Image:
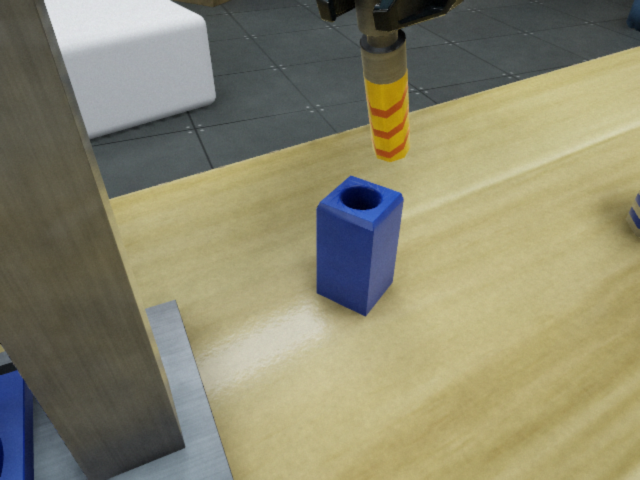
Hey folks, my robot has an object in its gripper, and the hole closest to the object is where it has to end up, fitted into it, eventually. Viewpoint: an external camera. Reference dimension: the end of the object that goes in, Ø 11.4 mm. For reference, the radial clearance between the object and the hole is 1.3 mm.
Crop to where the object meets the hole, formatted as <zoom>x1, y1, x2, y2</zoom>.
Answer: <zoom>230, 0, 490, 260</zoom>
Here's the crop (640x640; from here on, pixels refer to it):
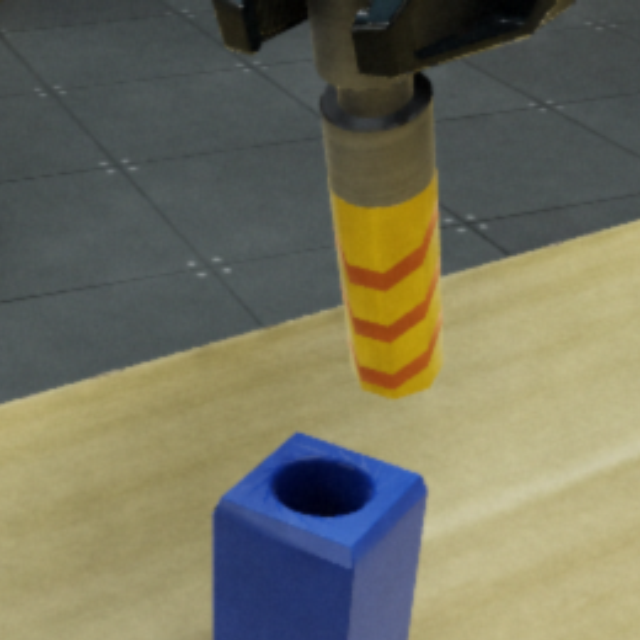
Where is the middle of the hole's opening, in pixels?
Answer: (322, 485)
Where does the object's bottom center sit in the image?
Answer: (397, 366)
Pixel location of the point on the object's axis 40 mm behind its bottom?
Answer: (376, 105)
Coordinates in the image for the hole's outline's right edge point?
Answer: (373, 489)
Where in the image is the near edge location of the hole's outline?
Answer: (319, 514)
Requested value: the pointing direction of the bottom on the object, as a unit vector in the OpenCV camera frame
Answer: [0.17, 0.55, 0.82]
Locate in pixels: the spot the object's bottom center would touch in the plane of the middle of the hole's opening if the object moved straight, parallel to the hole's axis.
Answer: (382, 504)
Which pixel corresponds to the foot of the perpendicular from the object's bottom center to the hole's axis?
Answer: (332, 348)
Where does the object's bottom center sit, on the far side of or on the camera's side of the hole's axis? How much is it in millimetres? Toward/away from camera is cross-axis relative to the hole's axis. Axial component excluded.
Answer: Camera's side, 3.8 mm
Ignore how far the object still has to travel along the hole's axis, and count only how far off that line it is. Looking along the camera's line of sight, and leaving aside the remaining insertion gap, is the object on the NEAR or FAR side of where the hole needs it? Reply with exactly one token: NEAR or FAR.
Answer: NEAR
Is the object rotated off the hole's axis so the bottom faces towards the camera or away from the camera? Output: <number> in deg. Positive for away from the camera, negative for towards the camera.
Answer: 17.5
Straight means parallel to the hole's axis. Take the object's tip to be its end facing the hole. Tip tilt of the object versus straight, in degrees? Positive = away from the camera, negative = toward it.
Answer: +17.5°
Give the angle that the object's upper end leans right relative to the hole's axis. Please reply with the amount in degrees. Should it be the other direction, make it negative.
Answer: -8.0
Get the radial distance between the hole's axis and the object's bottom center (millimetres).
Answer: 9.8 mm
